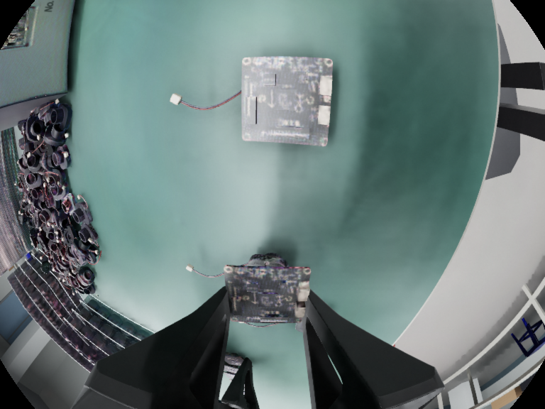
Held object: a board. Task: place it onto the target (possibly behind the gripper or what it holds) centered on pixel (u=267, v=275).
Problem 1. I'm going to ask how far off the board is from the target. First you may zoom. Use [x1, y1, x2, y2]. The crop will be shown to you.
[180, 180, 340, 340]
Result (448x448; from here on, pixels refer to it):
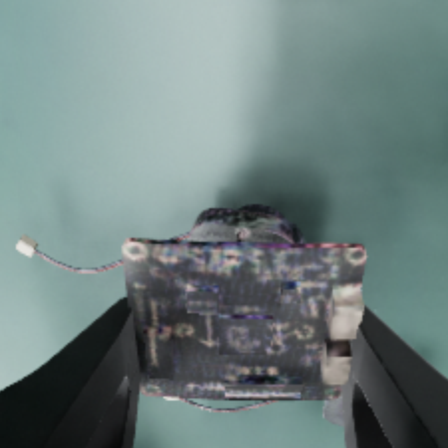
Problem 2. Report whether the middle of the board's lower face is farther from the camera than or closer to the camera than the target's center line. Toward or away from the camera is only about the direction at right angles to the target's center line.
Closer
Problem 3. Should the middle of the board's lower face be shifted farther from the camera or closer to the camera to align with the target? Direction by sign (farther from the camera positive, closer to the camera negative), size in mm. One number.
15
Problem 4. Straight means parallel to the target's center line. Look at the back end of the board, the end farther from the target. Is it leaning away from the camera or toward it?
Toward it
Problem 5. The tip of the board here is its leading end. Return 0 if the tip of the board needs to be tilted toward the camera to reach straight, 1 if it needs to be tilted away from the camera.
0
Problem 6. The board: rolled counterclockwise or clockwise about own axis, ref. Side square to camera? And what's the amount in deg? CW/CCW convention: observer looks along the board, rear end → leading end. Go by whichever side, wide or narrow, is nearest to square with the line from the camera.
1° clockwise
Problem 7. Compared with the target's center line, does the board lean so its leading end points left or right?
Left
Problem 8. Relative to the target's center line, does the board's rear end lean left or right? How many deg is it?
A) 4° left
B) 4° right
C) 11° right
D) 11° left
C
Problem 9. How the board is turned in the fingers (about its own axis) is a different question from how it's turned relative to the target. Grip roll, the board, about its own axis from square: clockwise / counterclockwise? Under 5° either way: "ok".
ok
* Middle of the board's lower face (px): [242, 325]
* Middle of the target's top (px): [243, 267]
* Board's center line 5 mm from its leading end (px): [242, 346]
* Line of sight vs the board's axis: 45°
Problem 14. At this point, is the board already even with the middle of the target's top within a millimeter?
No
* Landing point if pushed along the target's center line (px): [271, 224]
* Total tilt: 13°
